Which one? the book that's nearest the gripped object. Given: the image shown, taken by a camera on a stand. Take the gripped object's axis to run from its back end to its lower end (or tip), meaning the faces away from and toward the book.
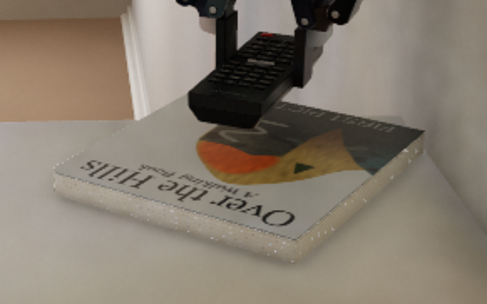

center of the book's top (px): (242, 149)
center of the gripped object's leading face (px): (258, 92)
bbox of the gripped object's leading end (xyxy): [195, 59, 314, 131]
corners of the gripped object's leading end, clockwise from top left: (195, 121), (263, 59), (314, 66), (253, 131)
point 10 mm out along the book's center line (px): (242, 134)
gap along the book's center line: 26.0 mm
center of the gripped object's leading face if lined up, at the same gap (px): (243, 110)
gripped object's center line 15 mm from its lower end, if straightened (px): (259, 70)
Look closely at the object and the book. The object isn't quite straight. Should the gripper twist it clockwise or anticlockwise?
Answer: clockwise
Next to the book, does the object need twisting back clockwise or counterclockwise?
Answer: clockwise
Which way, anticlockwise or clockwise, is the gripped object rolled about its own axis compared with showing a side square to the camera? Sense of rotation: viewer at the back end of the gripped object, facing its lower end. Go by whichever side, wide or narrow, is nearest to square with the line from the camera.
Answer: clockwise
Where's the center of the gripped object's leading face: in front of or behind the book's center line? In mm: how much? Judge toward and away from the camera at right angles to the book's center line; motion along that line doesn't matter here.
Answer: Hard to tell from this view: somewhere between 24.0 mm behind and 36.0 mm behind. I'd look again from closer, or from another side.
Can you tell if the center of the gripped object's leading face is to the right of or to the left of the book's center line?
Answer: right
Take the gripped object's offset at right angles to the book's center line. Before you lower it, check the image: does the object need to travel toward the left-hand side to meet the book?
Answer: Yes
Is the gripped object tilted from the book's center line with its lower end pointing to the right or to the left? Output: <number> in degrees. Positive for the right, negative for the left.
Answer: 0
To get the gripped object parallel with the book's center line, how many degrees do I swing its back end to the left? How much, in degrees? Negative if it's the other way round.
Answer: 0
